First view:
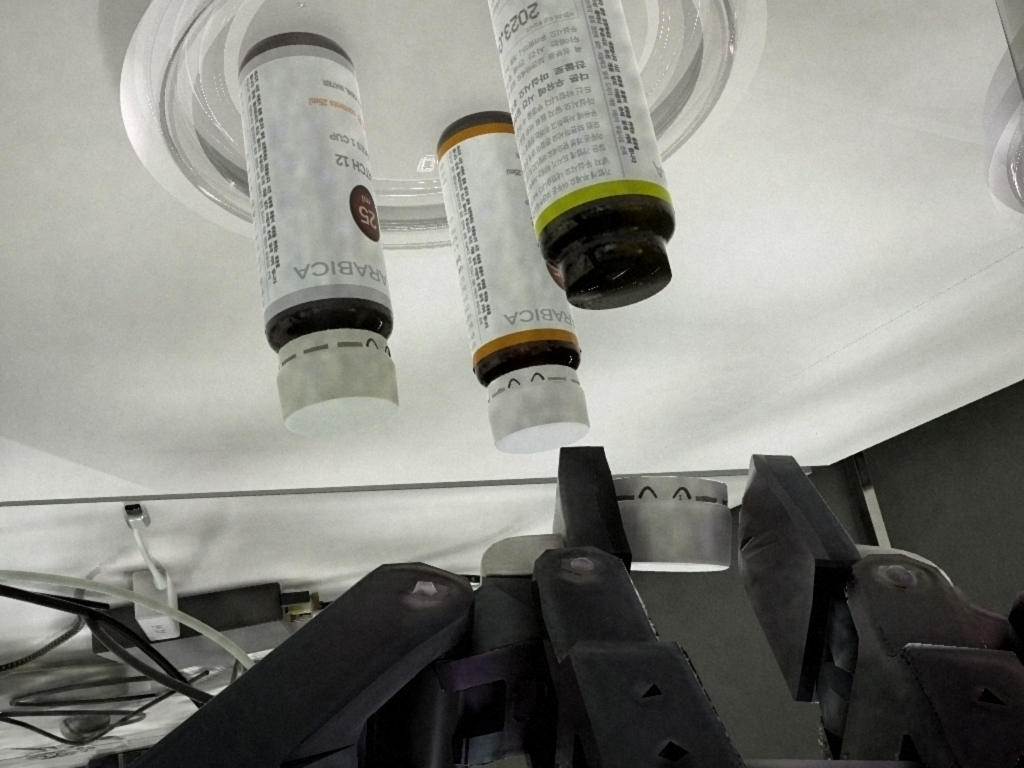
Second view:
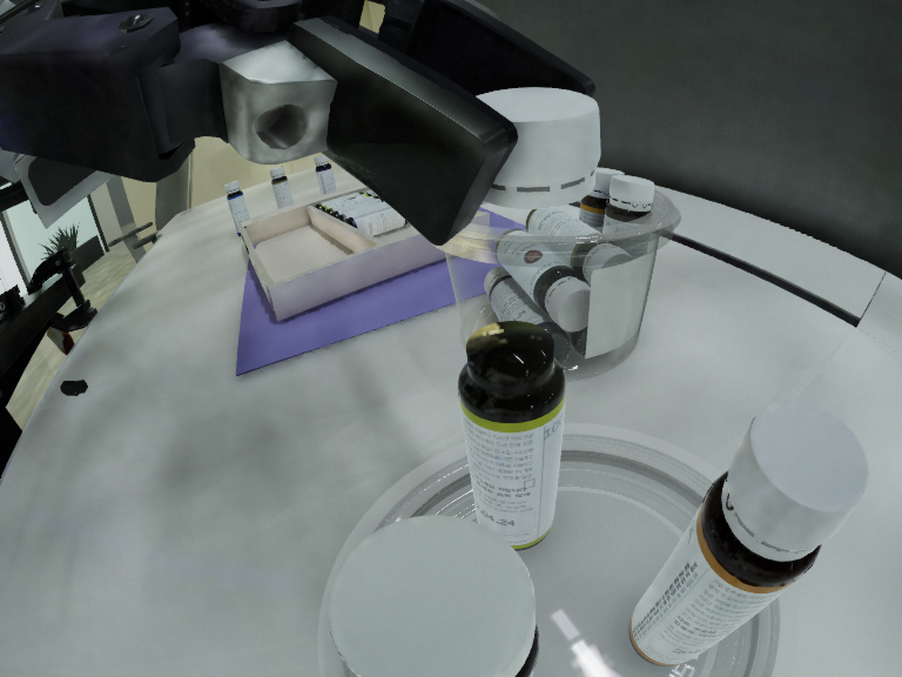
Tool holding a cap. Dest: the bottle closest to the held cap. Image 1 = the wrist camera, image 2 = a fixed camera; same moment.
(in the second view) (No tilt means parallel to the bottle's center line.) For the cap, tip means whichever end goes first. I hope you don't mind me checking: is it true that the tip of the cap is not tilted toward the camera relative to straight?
Yes
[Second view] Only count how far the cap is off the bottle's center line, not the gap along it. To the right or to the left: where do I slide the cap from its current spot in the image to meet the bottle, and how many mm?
To the left, 5.6 mm
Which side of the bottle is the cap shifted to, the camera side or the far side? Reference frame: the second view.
The camera side, 2.2 mm.
